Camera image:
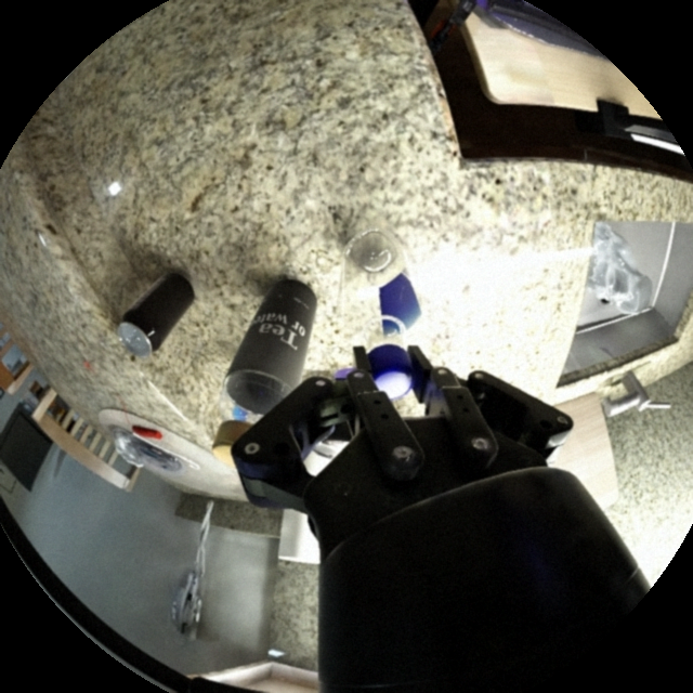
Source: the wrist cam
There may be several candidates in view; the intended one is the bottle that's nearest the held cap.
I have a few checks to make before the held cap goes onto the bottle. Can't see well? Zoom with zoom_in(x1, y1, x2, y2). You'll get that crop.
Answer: zoom_in(330, 300, 440, 410)
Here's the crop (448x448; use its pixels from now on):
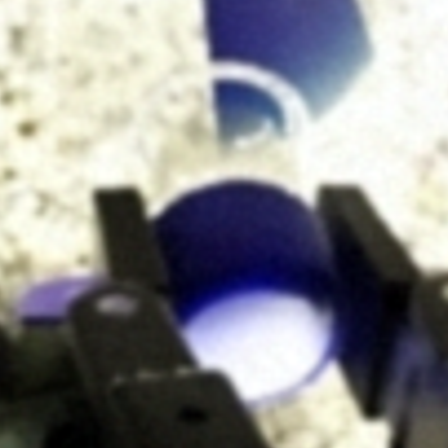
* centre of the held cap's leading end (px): (230,256)
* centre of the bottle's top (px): (227,219)
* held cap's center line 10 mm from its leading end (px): (240,300)
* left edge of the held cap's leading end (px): (133,272)
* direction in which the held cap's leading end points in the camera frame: [-0.04, -0.59, 0.80]
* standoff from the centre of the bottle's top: 10.7 mm
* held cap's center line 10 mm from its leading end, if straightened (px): (234,304)
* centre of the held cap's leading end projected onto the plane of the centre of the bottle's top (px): (225,209)
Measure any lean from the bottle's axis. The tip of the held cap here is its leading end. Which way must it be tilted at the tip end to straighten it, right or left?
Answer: right
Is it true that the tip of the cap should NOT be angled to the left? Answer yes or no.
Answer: yes
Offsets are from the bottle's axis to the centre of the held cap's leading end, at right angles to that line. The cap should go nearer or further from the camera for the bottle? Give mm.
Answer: Further, 2.2 mm.
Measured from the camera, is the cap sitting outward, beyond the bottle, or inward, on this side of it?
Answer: Inward
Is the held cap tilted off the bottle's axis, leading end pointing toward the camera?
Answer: no
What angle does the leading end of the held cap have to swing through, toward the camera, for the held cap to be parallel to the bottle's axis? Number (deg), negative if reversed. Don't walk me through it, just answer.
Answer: 4
